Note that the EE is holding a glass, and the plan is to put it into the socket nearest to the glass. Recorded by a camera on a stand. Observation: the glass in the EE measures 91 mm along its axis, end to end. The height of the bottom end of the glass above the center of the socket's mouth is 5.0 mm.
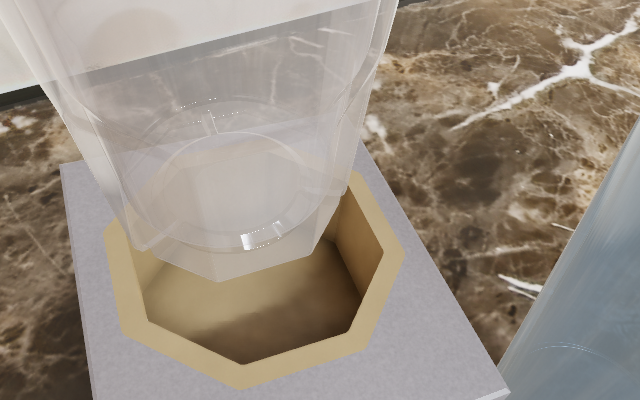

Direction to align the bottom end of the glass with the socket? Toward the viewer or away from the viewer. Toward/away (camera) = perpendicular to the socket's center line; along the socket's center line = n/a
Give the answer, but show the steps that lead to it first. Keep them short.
Lower end at x=233, y=187, socket at x=256, y=242
Gap along the axis ≈ 5.0 mm
Pushed straight in, it lands at x=233, y=198
Its miss has a component of 45.0 px away from the viewer
Scale that way ≈ 2.69 px/mm
Offset = 45.0 / 2.69 = 16.7 mm
Final answer: toward

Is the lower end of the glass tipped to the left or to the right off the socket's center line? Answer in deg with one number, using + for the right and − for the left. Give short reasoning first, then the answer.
Lower end at x=233, y=187
50 mm back along its center line: x=215, y=44
If it were straight, that would be at x=228, y=44
The difference has a component of 13.3 px to the left
At about 4.41 px/mm, that's 13.3 / 4.41 = 3.0 mm
Its upper end leans asin(3.0 / 50) = 3° that way, so its lower end points to the right
Final answer: 3

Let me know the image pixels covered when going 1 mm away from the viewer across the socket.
2.9

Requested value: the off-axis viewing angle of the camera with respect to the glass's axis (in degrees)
41

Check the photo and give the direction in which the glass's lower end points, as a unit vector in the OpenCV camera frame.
[-0.03, 0.64, 0.77]

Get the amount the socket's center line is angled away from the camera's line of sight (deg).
36

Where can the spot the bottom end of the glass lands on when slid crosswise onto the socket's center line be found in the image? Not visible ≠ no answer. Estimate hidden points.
x=256, y=232

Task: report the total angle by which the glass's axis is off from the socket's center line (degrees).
3
